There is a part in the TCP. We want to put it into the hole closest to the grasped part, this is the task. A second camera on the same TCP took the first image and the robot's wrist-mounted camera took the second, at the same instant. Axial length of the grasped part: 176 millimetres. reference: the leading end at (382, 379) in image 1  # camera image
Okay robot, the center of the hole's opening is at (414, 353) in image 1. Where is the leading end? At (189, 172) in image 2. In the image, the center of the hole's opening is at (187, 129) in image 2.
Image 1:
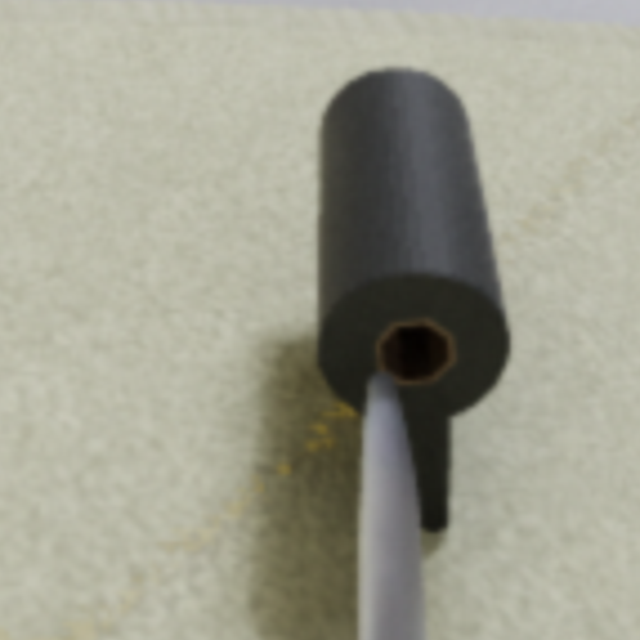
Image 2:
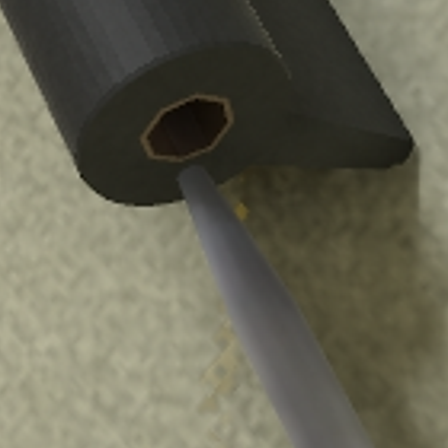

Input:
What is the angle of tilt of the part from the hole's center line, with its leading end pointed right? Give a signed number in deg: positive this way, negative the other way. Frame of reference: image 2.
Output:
0

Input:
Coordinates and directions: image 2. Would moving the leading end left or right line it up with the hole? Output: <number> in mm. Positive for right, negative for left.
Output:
1.6

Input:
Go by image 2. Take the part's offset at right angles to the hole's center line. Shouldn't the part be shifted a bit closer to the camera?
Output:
Yes

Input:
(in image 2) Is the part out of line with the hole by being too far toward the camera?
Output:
No

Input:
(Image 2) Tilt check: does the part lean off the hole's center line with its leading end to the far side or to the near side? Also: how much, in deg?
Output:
0°

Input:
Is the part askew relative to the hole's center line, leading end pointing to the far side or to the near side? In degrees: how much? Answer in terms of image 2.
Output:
0°
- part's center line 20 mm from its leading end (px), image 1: (386, 508)
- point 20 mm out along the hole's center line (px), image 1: (424, 478)
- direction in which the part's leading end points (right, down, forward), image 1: [0.06, -0.53, 0.85]
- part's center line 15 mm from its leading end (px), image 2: (252, 296)
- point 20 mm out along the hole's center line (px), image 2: (275, 296)
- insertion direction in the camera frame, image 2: [-0.38, -0.74, 0.55]
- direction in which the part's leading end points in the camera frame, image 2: [-0.37, -0.75, 0.55]
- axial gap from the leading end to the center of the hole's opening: 1.6 mm
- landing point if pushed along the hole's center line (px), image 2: (183, 159)
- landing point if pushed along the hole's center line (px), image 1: (381, 370)

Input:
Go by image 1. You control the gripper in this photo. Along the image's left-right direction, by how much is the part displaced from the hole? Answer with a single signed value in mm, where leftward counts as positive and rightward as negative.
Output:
+3.7 mm

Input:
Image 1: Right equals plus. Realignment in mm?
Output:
3.7 mm

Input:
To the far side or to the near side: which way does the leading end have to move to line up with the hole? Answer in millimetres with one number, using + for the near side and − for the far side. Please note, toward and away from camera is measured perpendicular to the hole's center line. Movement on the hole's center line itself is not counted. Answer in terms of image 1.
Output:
2.1

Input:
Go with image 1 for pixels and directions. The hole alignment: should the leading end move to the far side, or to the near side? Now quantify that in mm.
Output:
2.1 mm to the near side
